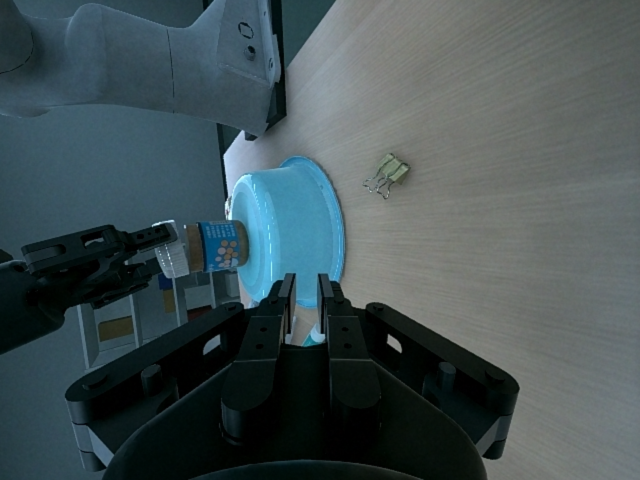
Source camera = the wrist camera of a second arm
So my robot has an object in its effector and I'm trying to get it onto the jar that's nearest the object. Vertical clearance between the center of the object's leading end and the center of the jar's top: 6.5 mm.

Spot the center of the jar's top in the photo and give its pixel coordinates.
(187, 248)

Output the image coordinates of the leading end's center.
(181, 247)

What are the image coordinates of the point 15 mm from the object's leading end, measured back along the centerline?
(167, 250)

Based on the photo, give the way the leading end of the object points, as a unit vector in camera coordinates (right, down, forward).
[0.81, -0.24, 0.54]

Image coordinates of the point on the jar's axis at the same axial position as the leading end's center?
(181, 249)

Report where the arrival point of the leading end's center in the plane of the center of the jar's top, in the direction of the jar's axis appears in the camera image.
(187, 246)

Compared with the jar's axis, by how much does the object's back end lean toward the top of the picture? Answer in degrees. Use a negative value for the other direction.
-7.6

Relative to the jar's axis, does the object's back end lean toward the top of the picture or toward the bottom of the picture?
down

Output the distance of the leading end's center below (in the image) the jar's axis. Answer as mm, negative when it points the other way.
-2.8

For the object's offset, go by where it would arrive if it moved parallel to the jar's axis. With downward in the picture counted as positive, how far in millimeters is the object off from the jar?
-2.8 mm
